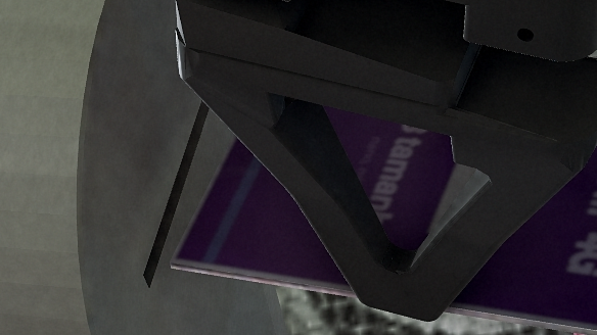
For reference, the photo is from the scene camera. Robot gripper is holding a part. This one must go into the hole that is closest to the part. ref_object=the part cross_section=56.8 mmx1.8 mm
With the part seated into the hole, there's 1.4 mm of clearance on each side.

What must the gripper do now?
Swing the part's tail end 4° up in the image, pivoting on its leading end. Twist it 10° counterclockwise, as seen from its tail end. Move the part 2 mm farther from the camera. Then push it straight in.
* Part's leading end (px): (221, 164)
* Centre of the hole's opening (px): (187, 159)
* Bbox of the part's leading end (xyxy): [169, 68, 268, 267]
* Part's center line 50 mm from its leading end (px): (469, 199)
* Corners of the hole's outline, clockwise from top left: (222, 37), (228, 52), (149, 288), (143, 274)
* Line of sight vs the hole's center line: 69°
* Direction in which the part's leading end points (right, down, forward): [-0.91, -0.13, 0.40]
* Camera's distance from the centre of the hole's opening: 47.7 cm
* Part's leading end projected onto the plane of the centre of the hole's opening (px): (183, 161)
